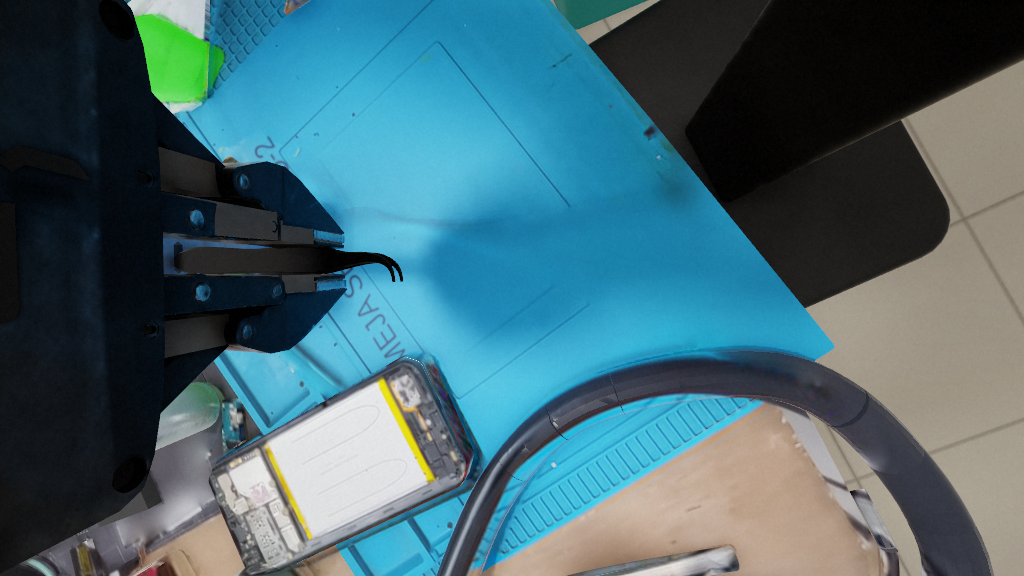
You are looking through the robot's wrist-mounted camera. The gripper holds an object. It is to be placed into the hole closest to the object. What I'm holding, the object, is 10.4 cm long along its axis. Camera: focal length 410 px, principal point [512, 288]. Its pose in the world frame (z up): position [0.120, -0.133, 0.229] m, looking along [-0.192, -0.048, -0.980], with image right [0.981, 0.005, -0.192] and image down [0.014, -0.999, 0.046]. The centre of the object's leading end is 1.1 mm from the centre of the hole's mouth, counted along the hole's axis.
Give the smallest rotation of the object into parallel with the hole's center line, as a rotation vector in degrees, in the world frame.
[0, 4, 0]
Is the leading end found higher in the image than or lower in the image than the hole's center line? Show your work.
Leading end at [176, 261], hole at [178, 257]
Gap along the axis ≈ 1.1 mm
Pushed straight in, it lands at [174, 261]
Its miss has a component of 4.1 px toward the bottom of the picture
Scale that way ≈ 2.37 px/mm
Offset = 4.1 / 2.37 = 1.7 mm
Answer: lower
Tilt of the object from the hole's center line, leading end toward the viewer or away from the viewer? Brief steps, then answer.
If it were straight, the object would be seen about 40° from end-on
It's seen about 36° from end-on
Its back end leans 40 - 36 = 4° toward the viewer, so its leading end points away from the viewer
Answer: away
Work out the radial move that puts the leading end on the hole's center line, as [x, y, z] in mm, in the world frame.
[0.0, 1.8, -1.6]
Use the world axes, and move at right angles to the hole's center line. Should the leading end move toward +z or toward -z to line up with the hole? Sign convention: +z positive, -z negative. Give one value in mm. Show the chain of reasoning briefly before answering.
Move toward the bottom of the picture ≈ -1.7 mm, along [0.00, -1.00, -0.02]
Move away from the viewer ≈ 1.7 mm, along [0.00, 0.02, -1.00]
z: -1.7 × -0.02 + 1.7 × -1.0 = -1.7 mm
Answer: -1.7
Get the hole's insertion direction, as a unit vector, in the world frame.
[-1.00, 0.00, 0.00]
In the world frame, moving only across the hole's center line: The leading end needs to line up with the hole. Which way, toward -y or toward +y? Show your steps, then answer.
Move toward the bottom of the picture ≈ -1.7 mm, along [0.00, -1.00, -0.02]
Move away from the viewer ≈ 1.7 mm, along [0.00, 0.02, -1.00]
y: -1.7 × -1.0 + 1.7 × 0.02 = 1.7 mm
Answer: +y
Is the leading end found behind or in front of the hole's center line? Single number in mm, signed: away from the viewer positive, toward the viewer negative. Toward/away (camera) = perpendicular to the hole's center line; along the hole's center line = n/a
-1.7
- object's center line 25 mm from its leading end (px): [223, 261]
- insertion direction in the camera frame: [-0.98, -0.01, 0.19]
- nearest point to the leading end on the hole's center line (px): [180, 257]
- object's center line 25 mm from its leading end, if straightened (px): [227, 261]
